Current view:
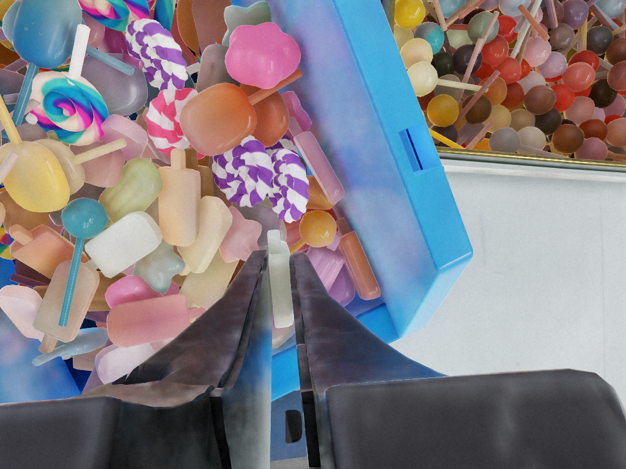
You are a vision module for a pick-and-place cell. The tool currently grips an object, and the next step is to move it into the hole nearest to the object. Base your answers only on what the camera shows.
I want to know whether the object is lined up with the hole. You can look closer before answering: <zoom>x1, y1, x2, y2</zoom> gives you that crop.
<zoom>130, 149, 450, 469</zoom>
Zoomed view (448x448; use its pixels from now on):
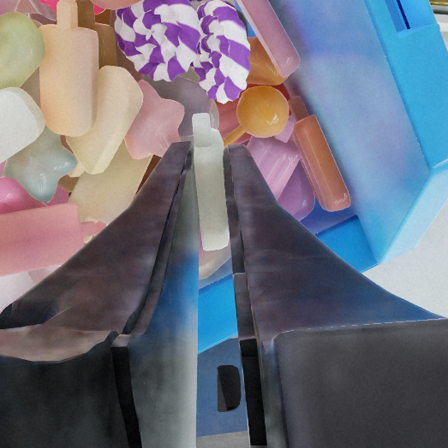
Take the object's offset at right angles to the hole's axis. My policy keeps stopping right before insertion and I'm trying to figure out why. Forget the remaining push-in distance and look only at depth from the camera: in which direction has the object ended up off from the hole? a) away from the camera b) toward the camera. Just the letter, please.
b
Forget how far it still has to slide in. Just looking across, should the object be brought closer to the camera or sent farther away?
farther away
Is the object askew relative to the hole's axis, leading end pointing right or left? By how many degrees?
Left, 5°
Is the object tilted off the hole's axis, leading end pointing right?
No
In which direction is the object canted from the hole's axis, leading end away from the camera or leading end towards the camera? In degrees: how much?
Towards, 1°
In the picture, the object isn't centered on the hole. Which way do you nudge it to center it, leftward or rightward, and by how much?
Leftward, 4.7 mm
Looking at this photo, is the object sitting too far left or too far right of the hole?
It's sitting too far right.
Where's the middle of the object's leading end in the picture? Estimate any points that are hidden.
(216, 238)
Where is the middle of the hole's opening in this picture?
(229, 387)
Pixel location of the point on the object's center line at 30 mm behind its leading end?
(206, 126)
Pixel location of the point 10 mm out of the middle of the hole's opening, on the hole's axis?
(223, 364)
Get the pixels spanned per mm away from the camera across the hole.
3.0
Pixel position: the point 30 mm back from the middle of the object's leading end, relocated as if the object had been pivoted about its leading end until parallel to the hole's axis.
(194, 129)
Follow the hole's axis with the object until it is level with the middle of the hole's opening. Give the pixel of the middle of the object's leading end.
(249, 400)
